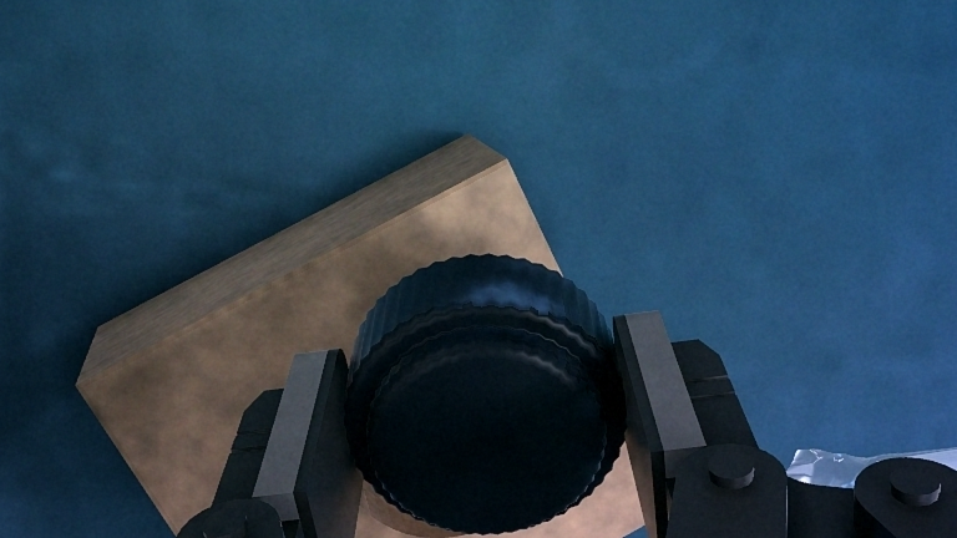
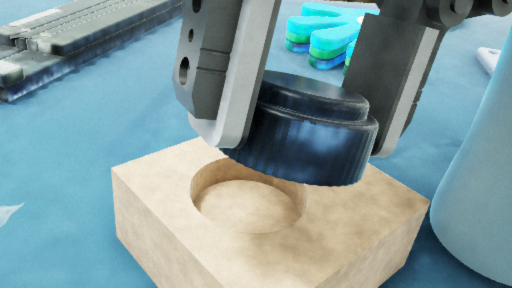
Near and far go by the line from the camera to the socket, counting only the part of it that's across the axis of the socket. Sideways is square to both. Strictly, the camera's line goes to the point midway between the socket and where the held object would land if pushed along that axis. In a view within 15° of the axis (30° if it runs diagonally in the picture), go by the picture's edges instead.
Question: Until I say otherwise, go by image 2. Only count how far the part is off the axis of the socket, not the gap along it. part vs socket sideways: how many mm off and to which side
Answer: 10 mm, right
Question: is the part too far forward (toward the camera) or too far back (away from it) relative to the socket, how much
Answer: too far forward, 23 mm
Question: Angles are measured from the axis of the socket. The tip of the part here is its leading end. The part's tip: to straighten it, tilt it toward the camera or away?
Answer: Away, by 17°.
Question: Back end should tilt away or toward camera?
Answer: toward
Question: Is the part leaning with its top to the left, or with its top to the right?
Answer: Top to the right
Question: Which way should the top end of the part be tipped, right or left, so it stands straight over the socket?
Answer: It should be tipped left.
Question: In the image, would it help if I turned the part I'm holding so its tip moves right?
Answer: Yes
